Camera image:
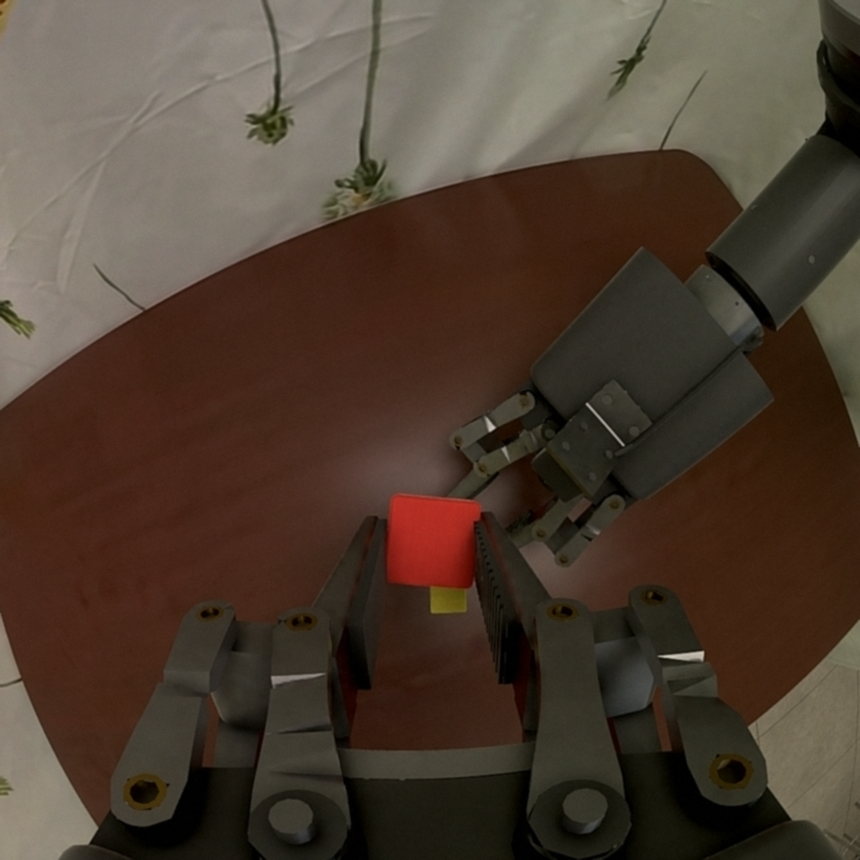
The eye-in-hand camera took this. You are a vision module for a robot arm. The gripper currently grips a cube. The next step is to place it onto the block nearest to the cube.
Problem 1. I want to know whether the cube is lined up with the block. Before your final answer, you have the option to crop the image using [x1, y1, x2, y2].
[320, 420, 580, 680]
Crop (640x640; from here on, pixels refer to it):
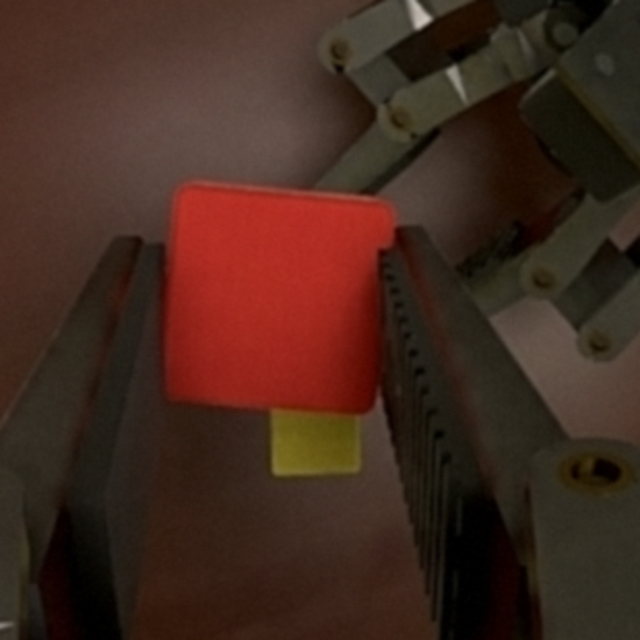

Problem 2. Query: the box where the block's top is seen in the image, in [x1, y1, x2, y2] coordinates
[265, 292, 361, 477]

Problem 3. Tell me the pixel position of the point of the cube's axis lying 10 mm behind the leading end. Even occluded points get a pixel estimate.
(275, 298)

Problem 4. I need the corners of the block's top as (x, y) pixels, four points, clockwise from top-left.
(265, 295), (355, 292), (361, 473), (272, 477)

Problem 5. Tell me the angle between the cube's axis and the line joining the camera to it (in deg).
7.1

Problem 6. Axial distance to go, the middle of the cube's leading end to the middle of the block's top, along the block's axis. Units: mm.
Hard to tell from nearly end-on: about 0 to 15 mm. A look from the side would help.

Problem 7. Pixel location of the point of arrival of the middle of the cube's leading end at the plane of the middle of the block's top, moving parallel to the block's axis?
(275, 288)

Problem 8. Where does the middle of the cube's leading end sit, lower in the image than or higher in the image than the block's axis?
higher

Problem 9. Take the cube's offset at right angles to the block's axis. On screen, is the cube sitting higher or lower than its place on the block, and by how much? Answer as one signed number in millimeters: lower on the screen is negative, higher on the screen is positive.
+15 mm

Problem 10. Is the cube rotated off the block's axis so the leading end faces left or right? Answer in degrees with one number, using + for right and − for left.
-0.8

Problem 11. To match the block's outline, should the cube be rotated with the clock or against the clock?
against

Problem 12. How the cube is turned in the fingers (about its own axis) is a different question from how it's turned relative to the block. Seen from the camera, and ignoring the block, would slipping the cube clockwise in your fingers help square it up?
No

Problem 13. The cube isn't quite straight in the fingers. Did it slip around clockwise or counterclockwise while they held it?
It slipped around clockwise, 7.4 degrees.

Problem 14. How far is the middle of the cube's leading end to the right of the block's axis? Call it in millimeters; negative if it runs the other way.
-6

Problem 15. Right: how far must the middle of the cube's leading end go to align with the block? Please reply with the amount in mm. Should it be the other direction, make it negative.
6

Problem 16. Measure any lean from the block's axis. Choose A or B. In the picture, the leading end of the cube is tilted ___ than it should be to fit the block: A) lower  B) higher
B

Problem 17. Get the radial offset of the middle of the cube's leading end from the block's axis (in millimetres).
16
